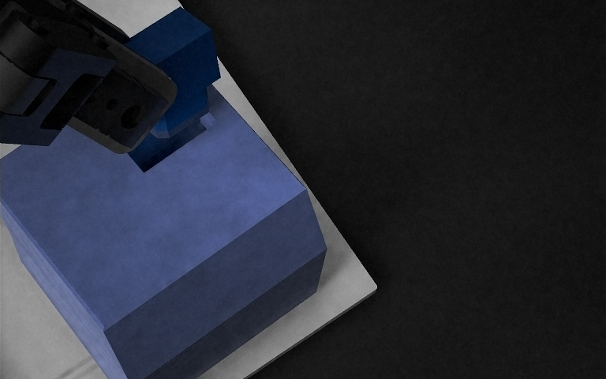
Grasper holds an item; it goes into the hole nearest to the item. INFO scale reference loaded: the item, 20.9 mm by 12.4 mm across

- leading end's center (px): (179, 117)
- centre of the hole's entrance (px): (165, 130)
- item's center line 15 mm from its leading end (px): (169, 72)
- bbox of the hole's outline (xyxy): [114, 87, 217, 173]
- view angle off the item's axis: 48 degrees
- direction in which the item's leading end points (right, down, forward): [0.12, 0.70, 0.70]
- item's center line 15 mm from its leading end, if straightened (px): (164, 82)
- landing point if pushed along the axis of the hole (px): (183, 128)

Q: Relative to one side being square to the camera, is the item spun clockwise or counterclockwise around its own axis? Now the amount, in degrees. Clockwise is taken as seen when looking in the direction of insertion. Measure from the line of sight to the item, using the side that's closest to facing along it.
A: 30 degrees counterclockwise

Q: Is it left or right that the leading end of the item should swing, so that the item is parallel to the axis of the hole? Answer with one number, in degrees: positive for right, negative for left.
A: 7

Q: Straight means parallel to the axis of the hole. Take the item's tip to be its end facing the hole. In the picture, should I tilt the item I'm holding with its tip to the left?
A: No

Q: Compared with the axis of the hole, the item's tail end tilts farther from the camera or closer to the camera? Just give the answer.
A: farther

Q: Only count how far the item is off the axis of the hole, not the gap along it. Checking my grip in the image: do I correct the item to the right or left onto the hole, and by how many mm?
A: Left, 4.2 mm

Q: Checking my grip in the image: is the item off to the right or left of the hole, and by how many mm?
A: Right, 4.2 mm

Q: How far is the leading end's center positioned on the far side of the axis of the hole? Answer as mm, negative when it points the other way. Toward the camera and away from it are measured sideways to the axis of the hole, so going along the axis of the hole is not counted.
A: -1.7

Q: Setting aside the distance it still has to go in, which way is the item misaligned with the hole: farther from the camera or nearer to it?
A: Nearer

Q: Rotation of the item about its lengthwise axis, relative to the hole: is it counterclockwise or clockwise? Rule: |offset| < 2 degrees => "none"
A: counterclockwise

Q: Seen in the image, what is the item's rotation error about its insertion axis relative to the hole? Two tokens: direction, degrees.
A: anticlockwise 7

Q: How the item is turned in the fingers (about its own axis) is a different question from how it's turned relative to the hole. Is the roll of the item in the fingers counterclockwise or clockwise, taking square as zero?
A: counterclockwise
